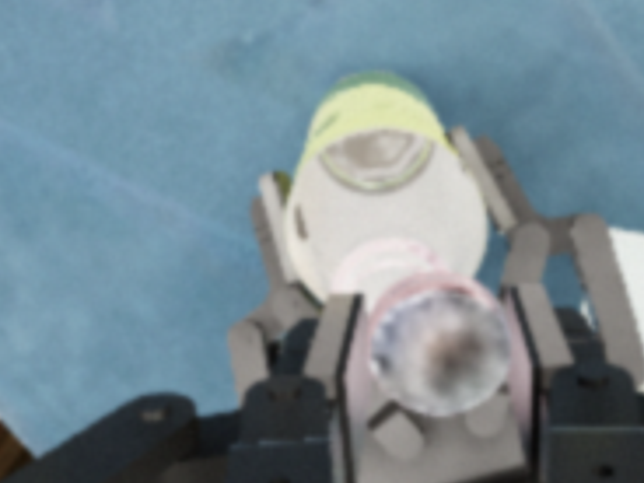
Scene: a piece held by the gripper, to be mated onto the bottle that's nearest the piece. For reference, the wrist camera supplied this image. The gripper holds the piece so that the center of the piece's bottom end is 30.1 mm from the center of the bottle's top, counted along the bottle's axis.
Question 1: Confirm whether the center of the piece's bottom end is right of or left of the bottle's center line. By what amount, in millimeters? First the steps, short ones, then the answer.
Leading end at [436, 336], bottle at [395, 309]
Gap along the axis ≈ 30.1 mm
Pushed straight on, it lands at [432, 284]
Its miss has a component of 38.1 px right
Scale that way ≈ 4.26 px/mm
Offset = 38.1 / 4.26 = 8.9 mm
So: Right, 8.9 mm
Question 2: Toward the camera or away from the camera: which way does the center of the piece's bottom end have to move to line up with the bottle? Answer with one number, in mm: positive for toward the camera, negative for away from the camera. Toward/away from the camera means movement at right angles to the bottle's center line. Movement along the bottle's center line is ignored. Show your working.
Leading end at [436, 336], bottle at [395, 309]
Gap along the axis ≈ 30.1 mm
Pushed straight on, it lands at [432, 284]
Its miss has a component of 24.7 px toward the camera
Scale that way ≈ 3.95 px/mm
Offset = 24.7 / 3.95 = 6.3 mm
So: -6.3
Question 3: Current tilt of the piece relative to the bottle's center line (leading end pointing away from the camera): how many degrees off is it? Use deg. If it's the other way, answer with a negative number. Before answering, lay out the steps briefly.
If it were straight, the piece would be seen about 24° from end-on
It's seen about 25° from end-on
Its back end leans 25 - 24 = 1° away from the camera, so its leading end points toward the camera
So: -1
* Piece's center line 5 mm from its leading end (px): [437, 347]
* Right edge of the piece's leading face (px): [508, 335]
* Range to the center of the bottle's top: 19.3 cm
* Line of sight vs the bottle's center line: 22°
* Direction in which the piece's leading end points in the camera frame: [0.03, -0.20, 0.98]
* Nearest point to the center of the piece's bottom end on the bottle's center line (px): [392, 365]
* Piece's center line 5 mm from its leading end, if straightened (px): [437, 346]
